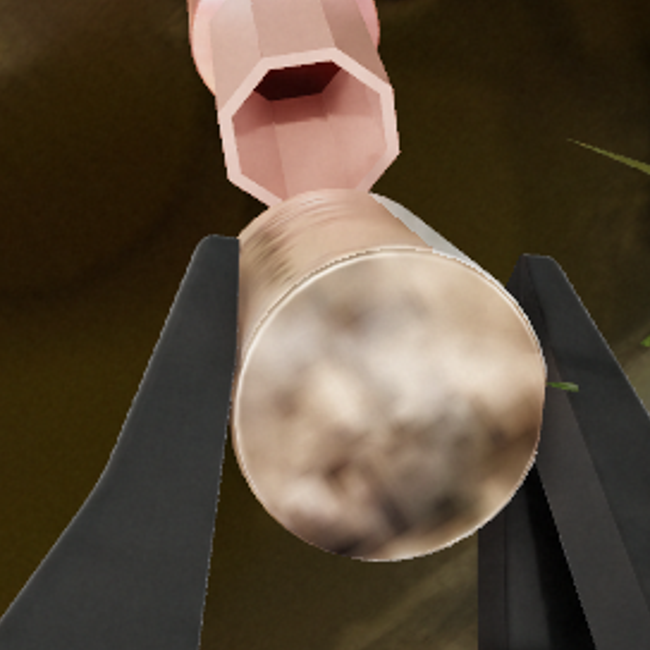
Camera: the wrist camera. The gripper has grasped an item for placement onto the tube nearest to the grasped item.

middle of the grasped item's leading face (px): (334, 310)
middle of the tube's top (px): (310, 133)
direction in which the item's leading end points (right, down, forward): [-0.19, -0.11, 0.98]
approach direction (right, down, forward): [-0.16, -0.40, 0.90]
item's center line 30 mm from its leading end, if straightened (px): (374, 487)
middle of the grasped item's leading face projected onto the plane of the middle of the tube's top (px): (318, 239)
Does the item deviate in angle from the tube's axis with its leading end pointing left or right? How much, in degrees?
left, 5°
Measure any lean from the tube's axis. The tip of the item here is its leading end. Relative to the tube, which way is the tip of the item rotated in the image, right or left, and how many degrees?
Left, 5 degrees
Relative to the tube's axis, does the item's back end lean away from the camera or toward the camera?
toward
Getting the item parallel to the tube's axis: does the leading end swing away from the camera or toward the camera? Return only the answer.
toward
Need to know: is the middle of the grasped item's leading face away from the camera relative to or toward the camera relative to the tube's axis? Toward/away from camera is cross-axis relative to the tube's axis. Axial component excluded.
away
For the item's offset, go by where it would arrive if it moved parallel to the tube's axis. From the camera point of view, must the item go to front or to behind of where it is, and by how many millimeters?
To front, 13.1 mm
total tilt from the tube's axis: 18°
